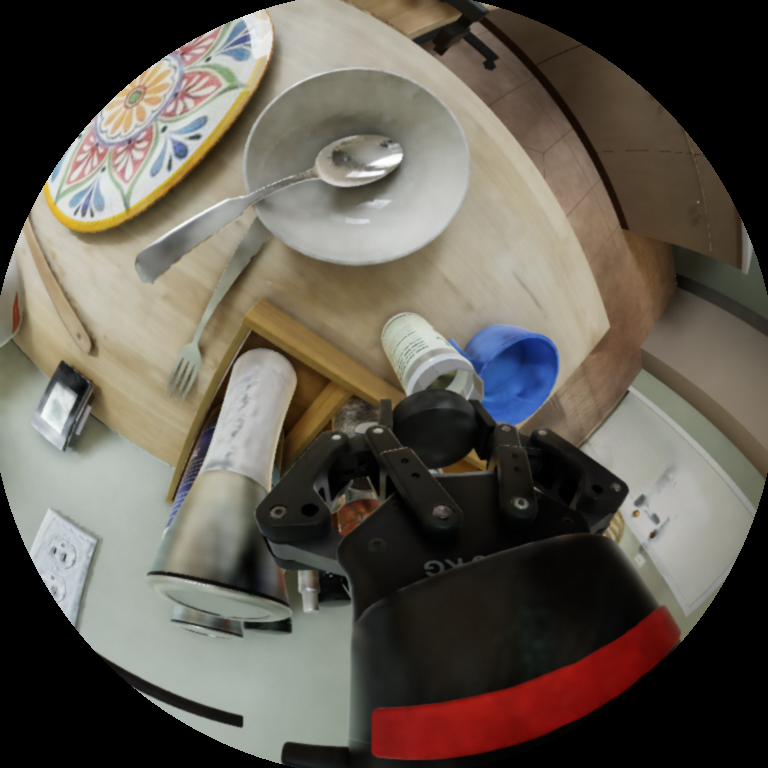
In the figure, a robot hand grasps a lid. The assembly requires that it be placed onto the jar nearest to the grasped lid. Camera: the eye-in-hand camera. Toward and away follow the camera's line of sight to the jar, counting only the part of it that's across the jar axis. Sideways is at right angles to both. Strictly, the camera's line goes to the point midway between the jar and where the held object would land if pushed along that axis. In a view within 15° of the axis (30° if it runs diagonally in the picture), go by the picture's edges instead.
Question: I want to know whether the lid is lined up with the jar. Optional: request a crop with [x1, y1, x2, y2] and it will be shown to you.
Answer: [370, 320, 560, 510]
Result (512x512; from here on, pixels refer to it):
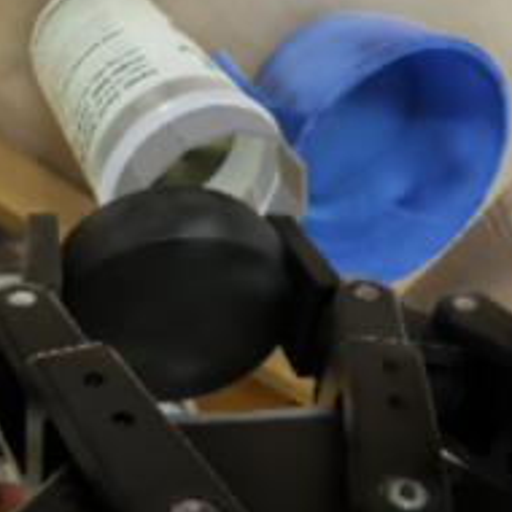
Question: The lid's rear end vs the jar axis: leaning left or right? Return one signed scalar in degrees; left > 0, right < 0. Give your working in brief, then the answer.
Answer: Leading end at [164, 278]
10 mm back along its center line: [171, 311]
If it were straight, that would be at [180, 308]
The difference has a component of 9.7 px left
At about 4.77 px/mm, that's 9.7 / 4.77 = 2.0 mm
Its rear end leans asin(2.0 / 10) = 12° that way, so its leading end points right
Answer: 12
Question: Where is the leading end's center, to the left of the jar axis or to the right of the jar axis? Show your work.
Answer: Leading end at [164, 278], jar at [221, 218]
Gap along the axis ≈ 5.4 mm
Pushed straight on, it lands at [156, 263]
Its miss has a component of 79.3 px left
Scale that way ≈ 4.47 px/mm
Offset = 79.3 / 4.47 = 17.7 mm
Answer: Left
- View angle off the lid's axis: 45°
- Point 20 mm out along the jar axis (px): [260, 273]
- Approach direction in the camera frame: [-0.20, -0.51, 0.84]
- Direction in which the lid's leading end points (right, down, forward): [-0.01, -0.58, 0.82]
